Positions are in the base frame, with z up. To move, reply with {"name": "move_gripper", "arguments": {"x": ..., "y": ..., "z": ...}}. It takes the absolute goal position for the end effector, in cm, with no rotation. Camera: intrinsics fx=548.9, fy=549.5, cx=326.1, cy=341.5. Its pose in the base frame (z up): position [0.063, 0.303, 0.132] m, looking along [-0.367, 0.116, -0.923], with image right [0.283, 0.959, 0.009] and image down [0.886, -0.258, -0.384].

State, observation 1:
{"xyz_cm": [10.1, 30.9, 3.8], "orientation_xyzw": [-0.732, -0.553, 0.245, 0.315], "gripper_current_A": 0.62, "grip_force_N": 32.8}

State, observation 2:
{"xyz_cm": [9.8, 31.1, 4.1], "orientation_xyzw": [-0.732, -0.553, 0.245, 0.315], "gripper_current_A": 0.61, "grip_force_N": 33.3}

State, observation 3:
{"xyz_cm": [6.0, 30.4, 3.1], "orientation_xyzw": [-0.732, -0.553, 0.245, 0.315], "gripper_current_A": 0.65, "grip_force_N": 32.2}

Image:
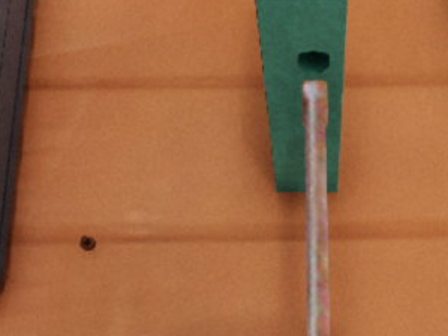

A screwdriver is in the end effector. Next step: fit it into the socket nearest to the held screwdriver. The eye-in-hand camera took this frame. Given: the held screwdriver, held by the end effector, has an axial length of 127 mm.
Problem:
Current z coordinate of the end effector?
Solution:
3.1 cm
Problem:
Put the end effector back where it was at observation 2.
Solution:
{"name": "move_gripper", "arguments": {"x": 9.8, "y": 31.1, "z": 4.1}}
